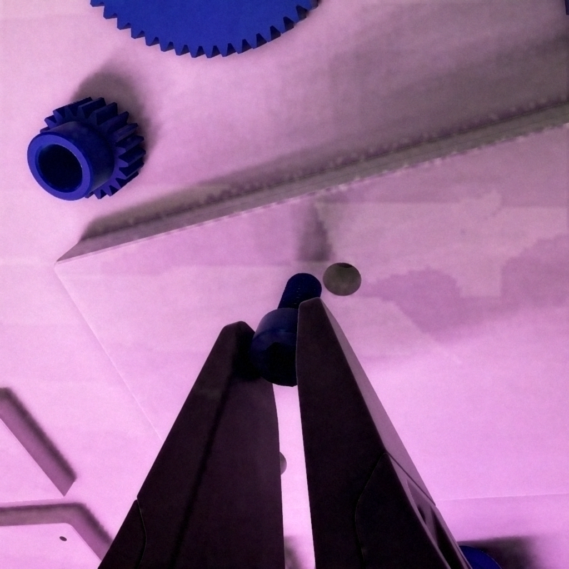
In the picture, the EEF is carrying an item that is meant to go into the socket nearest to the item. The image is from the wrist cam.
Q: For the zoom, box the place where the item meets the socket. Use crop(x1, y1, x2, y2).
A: crop(220, 230, 400, 410)
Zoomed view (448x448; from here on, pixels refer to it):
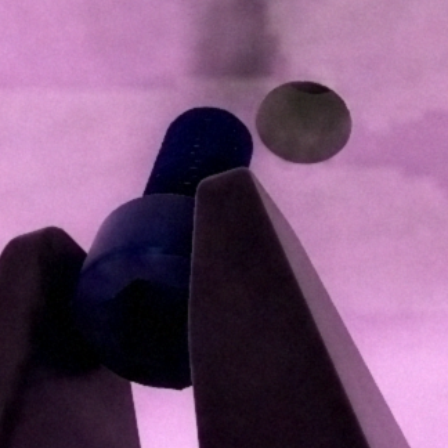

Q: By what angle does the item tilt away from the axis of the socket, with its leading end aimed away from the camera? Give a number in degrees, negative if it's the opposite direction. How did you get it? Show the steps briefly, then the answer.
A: If it were straight, the item would be seen about 33° from end-on
It's seen about 29° from end-on
Its back end leans 33 - 29 = 4° toward the camera, so its leading end points away from the camera
=> 4
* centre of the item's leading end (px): (209, 144)
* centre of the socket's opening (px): (303, 123)
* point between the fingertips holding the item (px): (149, 237)
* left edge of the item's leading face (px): (166, 133)
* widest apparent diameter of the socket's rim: 94 px
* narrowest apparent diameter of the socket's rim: 79 px
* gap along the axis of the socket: 5.3 mm
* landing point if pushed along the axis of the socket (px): (217, 115)
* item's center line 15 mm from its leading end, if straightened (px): (182, 237)
